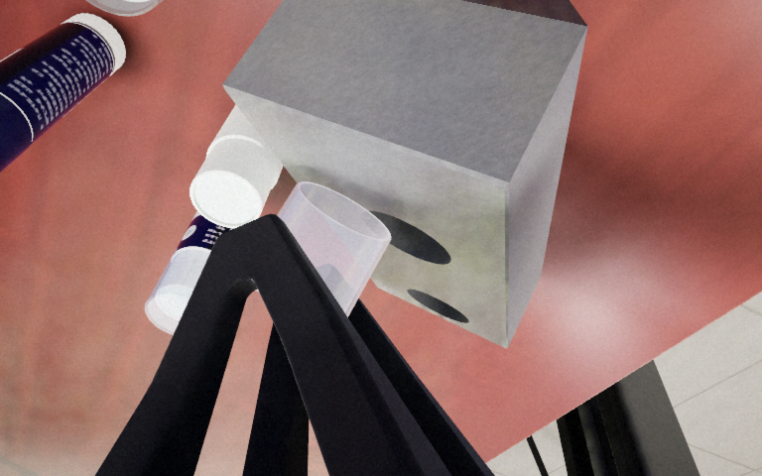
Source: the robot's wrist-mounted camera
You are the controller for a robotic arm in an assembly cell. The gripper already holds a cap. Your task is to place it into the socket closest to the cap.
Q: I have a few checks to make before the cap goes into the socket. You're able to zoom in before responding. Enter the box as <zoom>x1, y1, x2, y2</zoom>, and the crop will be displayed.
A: <zoom>140, 0, 490, 350</zoom>
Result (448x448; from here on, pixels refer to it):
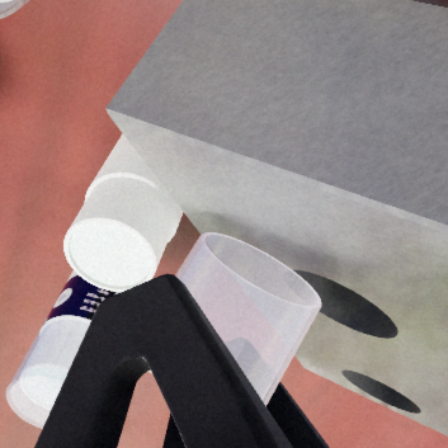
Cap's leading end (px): (261, 272)
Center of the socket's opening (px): (339, 305)
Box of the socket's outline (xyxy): [284, 269, 397, 338]
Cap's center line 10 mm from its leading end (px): (233, 319)
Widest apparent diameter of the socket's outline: 129 px
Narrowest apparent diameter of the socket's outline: 35 px
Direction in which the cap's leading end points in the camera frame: [0.47, -0.85, 0.24]
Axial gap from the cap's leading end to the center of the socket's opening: 5 mm
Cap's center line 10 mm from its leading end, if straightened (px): (233, 319)
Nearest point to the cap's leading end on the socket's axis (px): (327, 327)
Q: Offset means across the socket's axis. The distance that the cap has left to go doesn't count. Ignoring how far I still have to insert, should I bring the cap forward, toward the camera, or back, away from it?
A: I should bring it back.
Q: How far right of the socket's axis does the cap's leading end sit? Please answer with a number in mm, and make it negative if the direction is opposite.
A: -16
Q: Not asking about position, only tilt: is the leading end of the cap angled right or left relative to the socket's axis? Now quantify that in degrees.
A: 0°
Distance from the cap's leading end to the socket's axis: 20 mm
